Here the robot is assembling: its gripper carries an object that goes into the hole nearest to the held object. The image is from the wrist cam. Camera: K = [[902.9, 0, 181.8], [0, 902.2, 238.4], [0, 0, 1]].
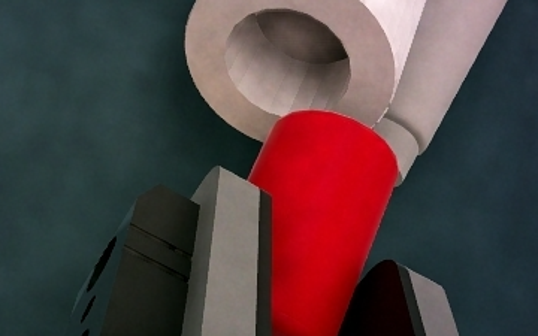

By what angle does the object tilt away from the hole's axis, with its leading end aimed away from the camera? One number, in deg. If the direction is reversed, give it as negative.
-17
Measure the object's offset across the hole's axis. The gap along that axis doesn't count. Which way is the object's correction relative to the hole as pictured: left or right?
Left
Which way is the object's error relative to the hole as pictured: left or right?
Right
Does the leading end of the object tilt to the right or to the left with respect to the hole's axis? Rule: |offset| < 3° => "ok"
ok
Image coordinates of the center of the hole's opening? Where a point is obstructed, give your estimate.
(286, 65)
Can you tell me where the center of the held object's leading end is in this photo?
(335, 148)
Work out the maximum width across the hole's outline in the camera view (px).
130 px
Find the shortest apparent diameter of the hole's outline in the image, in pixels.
104 px
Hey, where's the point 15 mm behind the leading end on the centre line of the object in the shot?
(295, 243)
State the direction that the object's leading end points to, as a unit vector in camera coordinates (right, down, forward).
[0.40, -0.83, 0.39]
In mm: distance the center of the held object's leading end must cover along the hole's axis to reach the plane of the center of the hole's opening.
13.3 mm
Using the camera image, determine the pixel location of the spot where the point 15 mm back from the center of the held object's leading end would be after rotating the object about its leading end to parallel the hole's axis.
(306, 225)
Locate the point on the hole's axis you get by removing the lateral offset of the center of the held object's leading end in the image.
(259, 122)
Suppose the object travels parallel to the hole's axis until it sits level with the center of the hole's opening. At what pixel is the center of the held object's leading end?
(358, 89)
